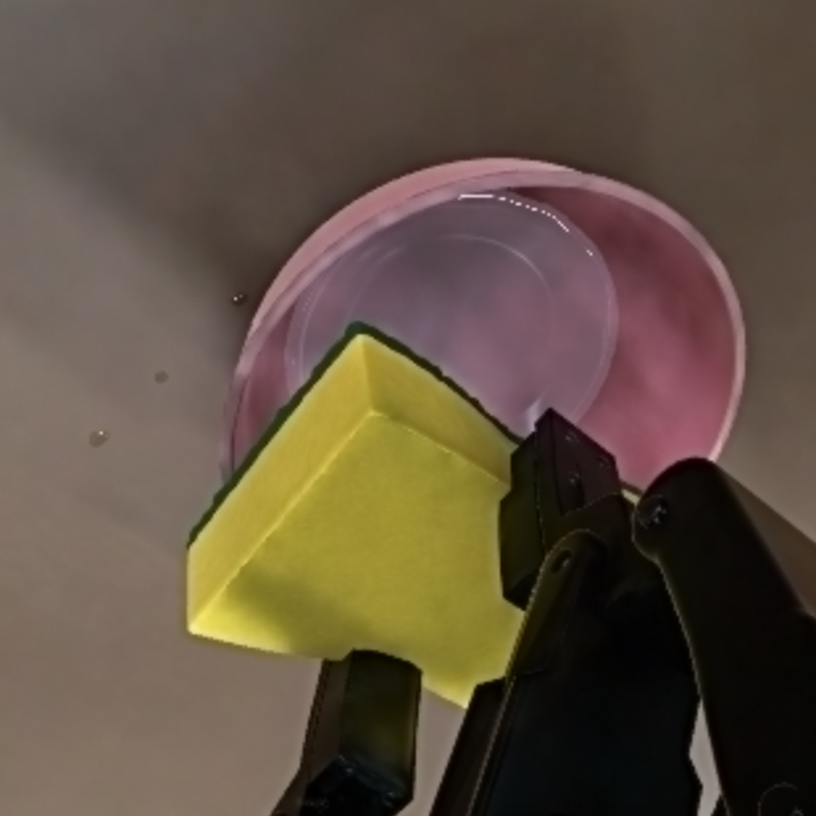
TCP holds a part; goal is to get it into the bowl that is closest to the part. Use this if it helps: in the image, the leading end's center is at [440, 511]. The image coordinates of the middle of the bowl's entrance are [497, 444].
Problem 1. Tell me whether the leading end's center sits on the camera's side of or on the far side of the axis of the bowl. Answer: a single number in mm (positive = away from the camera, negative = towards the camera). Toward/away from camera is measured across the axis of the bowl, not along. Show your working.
Leading end at [440, 511], bowl at [497, 444]
Gap along the axis ≈ 11.0 mm
Pushed straight in, it lands at [430, 483]
Its miss has a component of 10.7 px away from the camera
Scale that way ≈ 2.98 px/mm
Offset = 10.7 / 2.98 = 3.6 mm
Final answer: 3.6

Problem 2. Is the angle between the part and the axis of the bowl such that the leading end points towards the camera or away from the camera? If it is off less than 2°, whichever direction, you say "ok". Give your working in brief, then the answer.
Leading end at [440, 511]
30 mm back along its center line: [466, 604]
If it were straight, that would be at [470, 598]
The difference has a component of 4.1 px away from the camera
At about 2.95 px/mm, that's 4.1 / 2.95 = 1.4 mm
Its back end leans asin(1.4 / 30) = 3° that way, so its leading end points towards the camera
Final answer: Towards

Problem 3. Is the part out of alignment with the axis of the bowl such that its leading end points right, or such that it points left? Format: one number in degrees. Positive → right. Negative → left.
3

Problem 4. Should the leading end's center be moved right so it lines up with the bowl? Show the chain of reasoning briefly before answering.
Leading end at [440, 511], bowl at [497, 444]
Gap along the axis ≈ 11.0 mm
Pushed straight in, it lands at [430, 483]
Its miss has a component of 76.9 px left
Scale that way ≈ 3.92 px/mm
Offset = 76.9 / 3.92 = 19.6 mm
Final answer: Yes

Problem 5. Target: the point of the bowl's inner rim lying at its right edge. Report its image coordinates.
[737, 345]

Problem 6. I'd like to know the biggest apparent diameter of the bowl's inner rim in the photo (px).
523

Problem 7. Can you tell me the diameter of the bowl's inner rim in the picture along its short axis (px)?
403

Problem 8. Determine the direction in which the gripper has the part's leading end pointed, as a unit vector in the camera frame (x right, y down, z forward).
[-0.21, -0.69, 0.69]

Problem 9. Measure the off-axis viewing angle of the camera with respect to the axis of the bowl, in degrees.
40

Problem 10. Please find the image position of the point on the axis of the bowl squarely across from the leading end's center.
[509, 471]
